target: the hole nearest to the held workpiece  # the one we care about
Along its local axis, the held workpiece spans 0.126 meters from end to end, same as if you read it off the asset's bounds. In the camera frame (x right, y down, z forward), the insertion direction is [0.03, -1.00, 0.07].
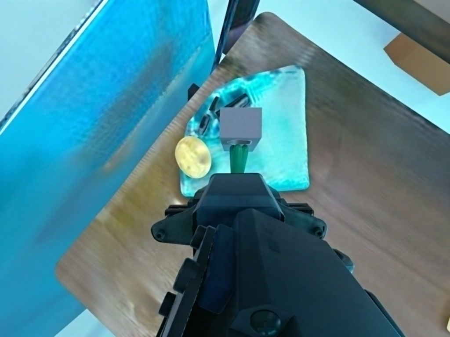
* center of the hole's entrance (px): [239, 142]
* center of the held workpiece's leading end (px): [239, 144]

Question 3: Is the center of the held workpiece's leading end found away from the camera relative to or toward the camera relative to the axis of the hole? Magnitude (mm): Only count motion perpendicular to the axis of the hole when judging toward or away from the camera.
Can't tell exactly from this view: somewhere between 16 mm toward and 2 mm away. I'd look again from closer, or from another side.
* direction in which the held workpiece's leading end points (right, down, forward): [0.05, -1.00, 0.07]
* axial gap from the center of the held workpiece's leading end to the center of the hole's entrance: 3 mm
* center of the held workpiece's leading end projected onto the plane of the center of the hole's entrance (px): [239, 141]

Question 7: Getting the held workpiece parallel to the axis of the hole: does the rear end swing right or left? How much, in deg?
right, 1°

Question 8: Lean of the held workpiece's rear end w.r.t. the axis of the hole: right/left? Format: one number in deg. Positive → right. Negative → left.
-1
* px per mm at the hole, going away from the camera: 0.2
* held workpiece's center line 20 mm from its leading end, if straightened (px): [239, 166]
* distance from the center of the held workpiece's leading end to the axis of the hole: 3 mm
